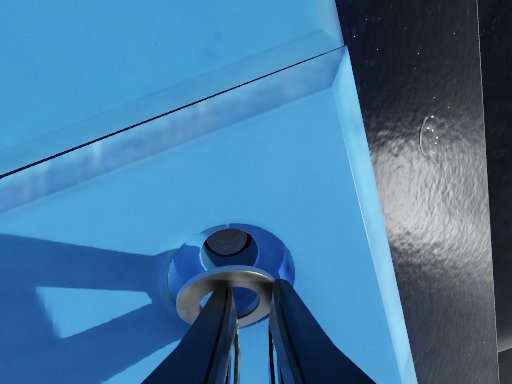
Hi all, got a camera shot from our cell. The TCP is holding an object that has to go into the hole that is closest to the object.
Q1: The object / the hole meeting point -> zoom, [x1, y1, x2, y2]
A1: [90, 114, 360, 384]
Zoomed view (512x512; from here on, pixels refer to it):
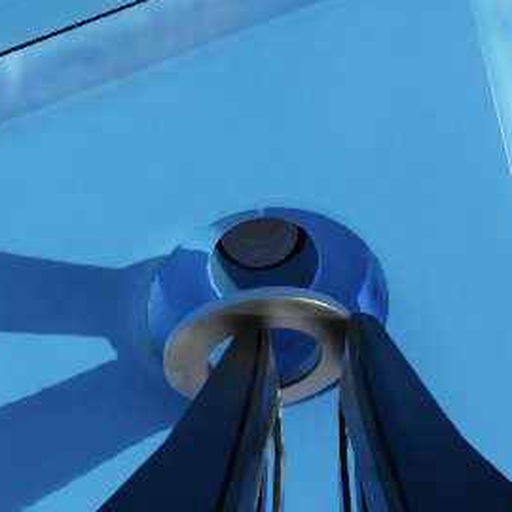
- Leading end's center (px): [262, 346]
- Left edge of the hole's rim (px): [148, 331]
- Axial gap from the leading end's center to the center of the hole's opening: 7.2 mm
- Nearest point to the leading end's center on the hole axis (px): [273, 343]
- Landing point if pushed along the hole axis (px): [260, 317]
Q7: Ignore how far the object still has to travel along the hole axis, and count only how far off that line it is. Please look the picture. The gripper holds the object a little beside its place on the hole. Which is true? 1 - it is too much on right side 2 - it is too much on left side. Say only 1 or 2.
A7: 2
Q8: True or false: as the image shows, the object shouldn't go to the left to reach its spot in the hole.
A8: True
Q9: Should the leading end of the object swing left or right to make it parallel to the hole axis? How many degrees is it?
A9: 1° right
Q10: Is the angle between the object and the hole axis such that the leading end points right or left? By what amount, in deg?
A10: 1° left
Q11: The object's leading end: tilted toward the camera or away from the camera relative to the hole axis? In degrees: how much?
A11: 18° toward
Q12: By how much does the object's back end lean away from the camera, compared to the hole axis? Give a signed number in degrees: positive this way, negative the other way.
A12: +18
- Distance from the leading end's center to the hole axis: 1.8 mm
